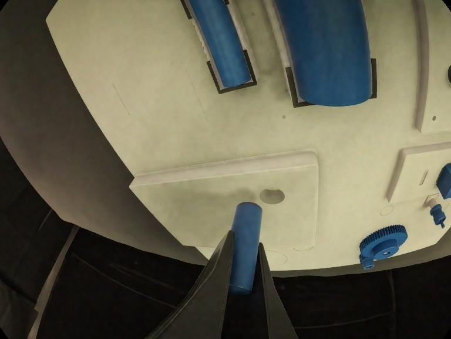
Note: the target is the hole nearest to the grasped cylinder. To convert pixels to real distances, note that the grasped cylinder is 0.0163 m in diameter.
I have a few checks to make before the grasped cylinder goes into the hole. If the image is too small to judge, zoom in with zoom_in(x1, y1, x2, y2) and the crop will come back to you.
zoom_in(170, 130, 330, 290)
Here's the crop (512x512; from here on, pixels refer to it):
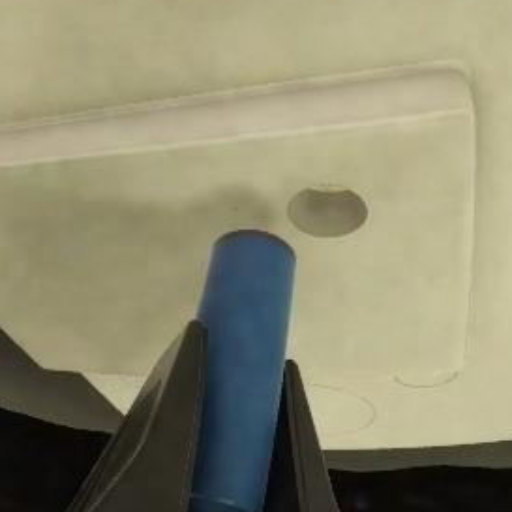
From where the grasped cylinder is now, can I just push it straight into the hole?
Not yet. Swing the grasped cylinder's tail end 3° farther from the camera, pivoting on its leading end. Move the grasped cylinder 13.6 mm right and 3.7 mm farther from the camera. Then guide it straight in.
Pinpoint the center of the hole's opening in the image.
[327, 213]
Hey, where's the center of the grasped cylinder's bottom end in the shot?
[253, 256]
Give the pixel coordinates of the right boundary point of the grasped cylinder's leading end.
[296, 260]
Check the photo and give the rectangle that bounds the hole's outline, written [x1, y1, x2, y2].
[287, 185, 367, 238]
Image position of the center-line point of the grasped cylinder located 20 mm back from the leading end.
[237, 346]
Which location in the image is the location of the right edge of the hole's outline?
[367, 216]
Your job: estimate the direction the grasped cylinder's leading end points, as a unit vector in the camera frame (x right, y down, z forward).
[0.21, -0.62, 0.75]
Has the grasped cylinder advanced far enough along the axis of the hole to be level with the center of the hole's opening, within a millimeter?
No
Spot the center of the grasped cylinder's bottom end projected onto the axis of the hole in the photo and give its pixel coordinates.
[323, 273]
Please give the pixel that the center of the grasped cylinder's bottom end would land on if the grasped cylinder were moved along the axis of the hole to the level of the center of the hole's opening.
[262, 196]
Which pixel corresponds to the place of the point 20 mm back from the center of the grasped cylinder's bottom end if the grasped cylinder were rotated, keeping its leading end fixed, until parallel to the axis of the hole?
[239, 350]
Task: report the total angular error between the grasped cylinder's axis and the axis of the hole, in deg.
3
